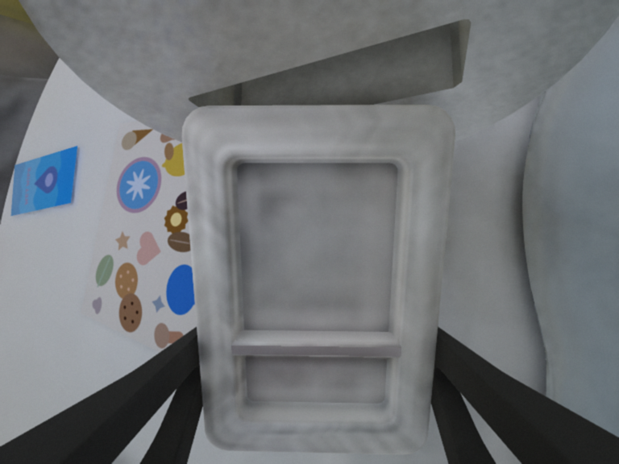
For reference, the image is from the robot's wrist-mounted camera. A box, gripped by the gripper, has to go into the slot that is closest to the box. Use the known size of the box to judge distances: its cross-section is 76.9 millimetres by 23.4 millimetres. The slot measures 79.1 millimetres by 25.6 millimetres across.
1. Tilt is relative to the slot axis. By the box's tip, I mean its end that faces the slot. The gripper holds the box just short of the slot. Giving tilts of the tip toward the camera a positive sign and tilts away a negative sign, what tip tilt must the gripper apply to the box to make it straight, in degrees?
-18°
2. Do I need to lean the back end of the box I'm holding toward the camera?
Yes.
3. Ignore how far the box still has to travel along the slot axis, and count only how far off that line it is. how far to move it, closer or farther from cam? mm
closer, 3 mm
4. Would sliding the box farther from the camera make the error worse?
Yes
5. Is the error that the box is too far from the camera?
Yes
